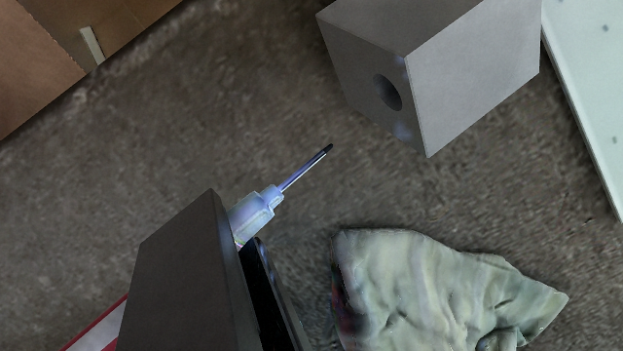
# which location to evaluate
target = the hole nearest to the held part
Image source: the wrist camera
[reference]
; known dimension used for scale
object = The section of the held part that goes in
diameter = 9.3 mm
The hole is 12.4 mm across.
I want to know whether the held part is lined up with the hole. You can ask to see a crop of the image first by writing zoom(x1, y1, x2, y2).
zoom(150, 10, 430, 290)
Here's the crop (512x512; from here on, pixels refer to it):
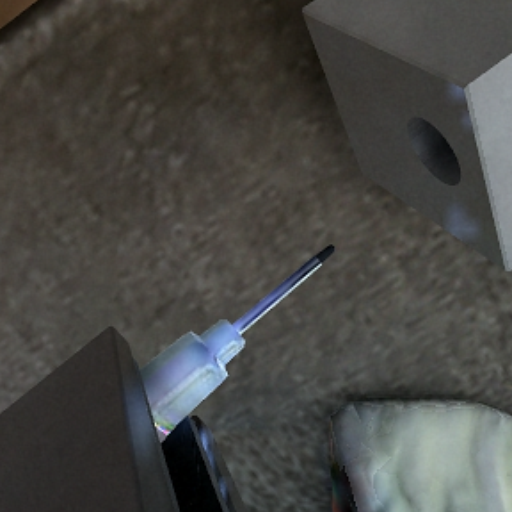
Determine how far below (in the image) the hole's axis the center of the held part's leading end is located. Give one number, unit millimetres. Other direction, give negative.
2.6
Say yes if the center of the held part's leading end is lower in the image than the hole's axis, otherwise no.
yes
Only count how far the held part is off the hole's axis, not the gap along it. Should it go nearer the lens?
No
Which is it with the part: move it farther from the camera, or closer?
Move it farther from the camera, 2.1 mm.
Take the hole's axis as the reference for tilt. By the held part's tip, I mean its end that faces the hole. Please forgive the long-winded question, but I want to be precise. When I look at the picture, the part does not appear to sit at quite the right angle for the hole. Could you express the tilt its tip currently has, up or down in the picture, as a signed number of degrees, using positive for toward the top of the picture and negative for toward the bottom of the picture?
+4.1°
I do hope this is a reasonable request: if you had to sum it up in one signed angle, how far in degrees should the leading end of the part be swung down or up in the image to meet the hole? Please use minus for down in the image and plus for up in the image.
-4.1°
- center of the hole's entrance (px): (433, 151)
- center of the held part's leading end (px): (334, 246)
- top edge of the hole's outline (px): (410, 118)
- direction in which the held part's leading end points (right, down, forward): [0.76, -0.65, 0.09]
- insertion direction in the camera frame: [0.79, -0.59, 0.15]
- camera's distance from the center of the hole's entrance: 12.4 cm
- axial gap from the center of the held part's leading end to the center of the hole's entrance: 21.9 mm
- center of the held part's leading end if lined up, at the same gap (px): (321, 234)
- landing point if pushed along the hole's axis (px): (447, 162)
